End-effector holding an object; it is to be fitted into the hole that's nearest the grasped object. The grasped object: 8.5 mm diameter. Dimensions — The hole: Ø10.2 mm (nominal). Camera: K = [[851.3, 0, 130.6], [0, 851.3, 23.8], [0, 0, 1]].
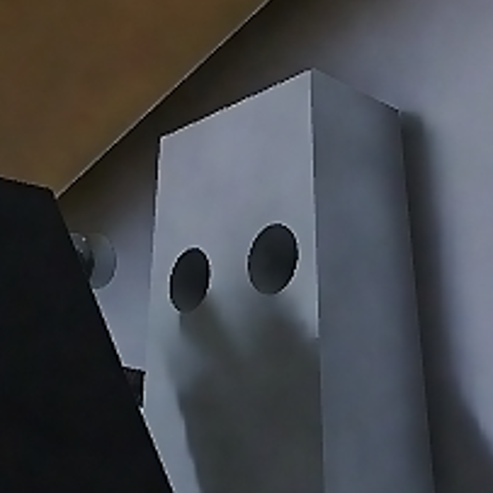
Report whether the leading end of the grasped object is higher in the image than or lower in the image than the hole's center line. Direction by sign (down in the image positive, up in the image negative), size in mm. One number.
1.0
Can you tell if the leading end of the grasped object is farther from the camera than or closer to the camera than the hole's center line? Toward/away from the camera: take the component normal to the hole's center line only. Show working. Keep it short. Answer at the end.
Leading end at (97, 260), hole at (189, 280)
Gap along the axis ≈ 15.3 mm
Pushed straight in, it lands at (173, 282)
Its miss has a component of 14.5 px farther from the camera
Scale that way ≈ 3.76 px/mm
Offset = 14.5 / 3.76 = 3.9 mm
Answer: Farther
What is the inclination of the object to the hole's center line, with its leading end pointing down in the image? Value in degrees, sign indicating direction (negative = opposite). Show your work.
Leading end at (97, 260)
10 mm back along its center line: (50, 263)
If it were straight, that would be at (43, 245)
The difference has a component of 15.1 px down in the image
At about 6.97 px/mm, that's 15.1 / 6.97 = 2.2 mm
Its rear end leans asin(2.2 / 10) = 13° that way, so its leading end points up in the image
Answer: -13
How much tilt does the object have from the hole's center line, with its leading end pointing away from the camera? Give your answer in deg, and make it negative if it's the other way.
15
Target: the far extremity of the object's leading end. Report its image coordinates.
(79, 256)
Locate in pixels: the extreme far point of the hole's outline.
(170, 274)
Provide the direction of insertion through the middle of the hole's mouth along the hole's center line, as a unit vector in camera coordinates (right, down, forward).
[0.80, 0.37, 0.48]
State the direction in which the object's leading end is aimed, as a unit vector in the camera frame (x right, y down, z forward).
[0.67, 0.17, 0.72]
